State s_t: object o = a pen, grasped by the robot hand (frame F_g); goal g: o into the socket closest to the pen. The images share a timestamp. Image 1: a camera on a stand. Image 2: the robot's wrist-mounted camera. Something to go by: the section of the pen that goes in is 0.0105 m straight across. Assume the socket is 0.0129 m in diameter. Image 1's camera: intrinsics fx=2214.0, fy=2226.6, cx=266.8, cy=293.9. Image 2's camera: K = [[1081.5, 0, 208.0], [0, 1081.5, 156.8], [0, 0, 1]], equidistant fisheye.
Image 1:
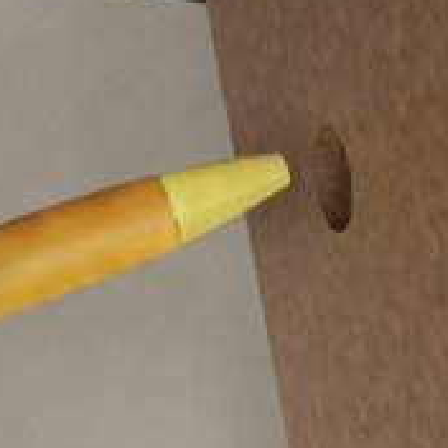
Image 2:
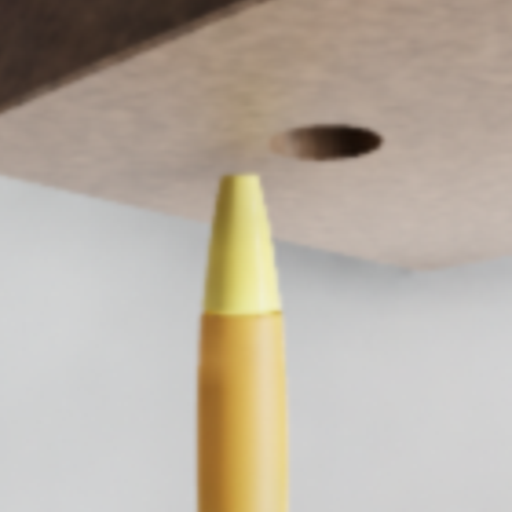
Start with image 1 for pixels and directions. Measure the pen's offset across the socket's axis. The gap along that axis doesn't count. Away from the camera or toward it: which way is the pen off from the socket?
away
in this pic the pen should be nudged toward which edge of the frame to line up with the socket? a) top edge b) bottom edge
b
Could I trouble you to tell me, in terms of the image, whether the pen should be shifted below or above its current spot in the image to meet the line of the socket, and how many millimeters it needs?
Below, 2.1 mm
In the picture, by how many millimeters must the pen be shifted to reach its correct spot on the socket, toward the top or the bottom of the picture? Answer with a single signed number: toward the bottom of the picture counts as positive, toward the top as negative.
+2.1 mm
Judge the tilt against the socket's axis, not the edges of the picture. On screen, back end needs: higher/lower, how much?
Higher, 11.6°
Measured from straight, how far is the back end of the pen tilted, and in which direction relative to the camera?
8.1°, away from the camera
